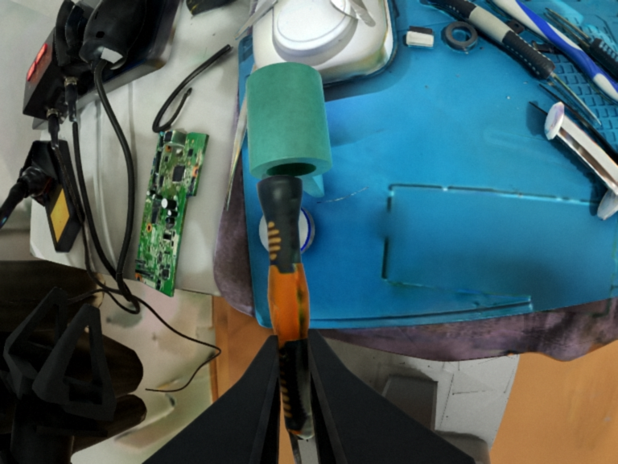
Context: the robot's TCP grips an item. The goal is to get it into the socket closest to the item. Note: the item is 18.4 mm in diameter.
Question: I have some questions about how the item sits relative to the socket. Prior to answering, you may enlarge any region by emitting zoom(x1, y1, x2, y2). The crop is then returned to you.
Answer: zoom(160, 90, 390, 320)
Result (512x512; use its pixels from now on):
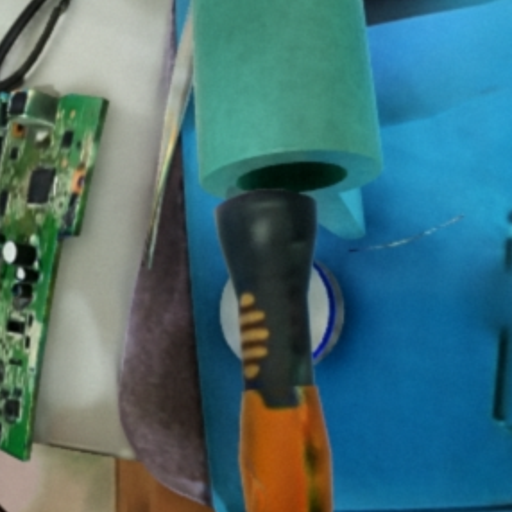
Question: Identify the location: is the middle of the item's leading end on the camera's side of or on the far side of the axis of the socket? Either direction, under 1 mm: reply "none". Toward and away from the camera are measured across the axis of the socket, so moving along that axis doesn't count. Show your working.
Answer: Leading end at (265, 198), socket at (291, 179)
Gap along the axis ≈ 4.6 mm
Pushed straight in, it lands at (263, 173)
Its miss has a component of 8.4 px towards the camera
Scale that way ≈ 1.53 px/mm
Offset = 8.4 / 1.53 = 5.5 mm
=> camera's side
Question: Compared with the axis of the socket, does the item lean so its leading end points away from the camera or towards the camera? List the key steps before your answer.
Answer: If it were straight, the item would be seen about 76° from end-on
It's seen about 71° from end-on
Its tail end leans 76 - 71 = 5° towards the camera, so its leading end points away from the camera
=> away
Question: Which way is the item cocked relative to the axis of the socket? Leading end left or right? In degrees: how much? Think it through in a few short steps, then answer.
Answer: Leading end at (265, 198)
30 mm back along its center line: (278, 368)
If it were straight, that would be at (280, 369)
The difference has a component of 2.5 px left
At about 5.88 px/mm, that's 2.5 / 5.88 = 0.4 mm
Its tail end leans asin(0.4 / 30) = 1° that way, so its leading end points right
=> right, 1°
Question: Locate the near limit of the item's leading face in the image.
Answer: (263, 182)
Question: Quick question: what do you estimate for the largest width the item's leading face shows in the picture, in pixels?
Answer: 93 px
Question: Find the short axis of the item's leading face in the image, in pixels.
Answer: 30 px
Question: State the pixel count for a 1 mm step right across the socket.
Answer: 5.4
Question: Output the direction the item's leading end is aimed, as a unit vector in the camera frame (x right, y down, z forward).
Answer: [-0.09, -0.98, 0.16]
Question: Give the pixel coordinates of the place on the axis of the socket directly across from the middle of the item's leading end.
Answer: (294, 203)
